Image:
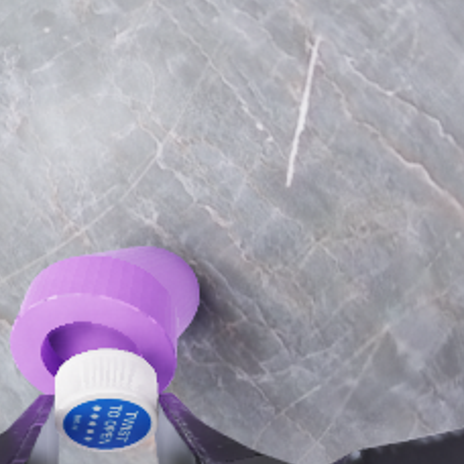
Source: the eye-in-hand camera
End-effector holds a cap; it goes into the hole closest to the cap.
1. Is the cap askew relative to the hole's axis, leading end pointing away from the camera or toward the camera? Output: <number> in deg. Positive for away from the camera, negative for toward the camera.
2
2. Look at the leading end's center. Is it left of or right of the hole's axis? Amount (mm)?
6 mm right
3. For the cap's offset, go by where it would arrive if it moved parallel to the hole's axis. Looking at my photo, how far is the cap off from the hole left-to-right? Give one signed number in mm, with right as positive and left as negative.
+6 mm
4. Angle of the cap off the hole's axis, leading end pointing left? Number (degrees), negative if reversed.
9
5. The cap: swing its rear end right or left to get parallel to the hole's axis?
left
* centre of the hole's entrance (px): (91, 360)
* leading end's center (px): (106, 383)
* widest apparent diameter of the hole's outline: 104 px
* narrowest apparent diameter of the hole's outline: 69 px
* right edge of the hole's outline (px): (142, 370)
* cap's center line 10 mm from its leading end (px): (106, 410)
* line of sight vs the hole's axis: 48 degrees
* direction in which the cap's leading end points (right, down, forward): [-0.06, -0.60, 0.80]
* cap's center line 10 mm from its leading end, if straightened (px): (101, 409)
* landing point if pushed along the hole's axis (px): (109, 362)
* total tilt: 9 degrees
